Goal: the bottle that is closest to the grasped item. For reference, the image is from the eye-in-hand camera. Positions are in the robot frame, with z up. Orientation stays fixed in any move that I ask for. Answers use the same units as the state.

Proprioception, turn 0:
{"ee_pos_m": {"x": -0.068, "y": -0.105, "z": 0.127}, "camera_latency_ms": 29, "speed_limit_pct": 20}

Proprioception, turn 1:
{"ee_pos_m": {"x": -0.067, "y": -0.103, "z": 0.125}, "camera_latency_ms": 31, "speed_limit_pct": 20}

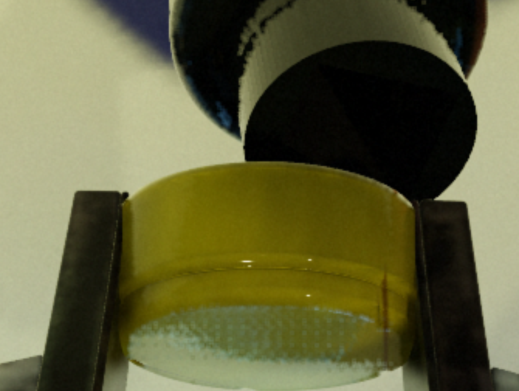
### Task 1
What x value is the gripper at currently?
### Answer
-0.067 m
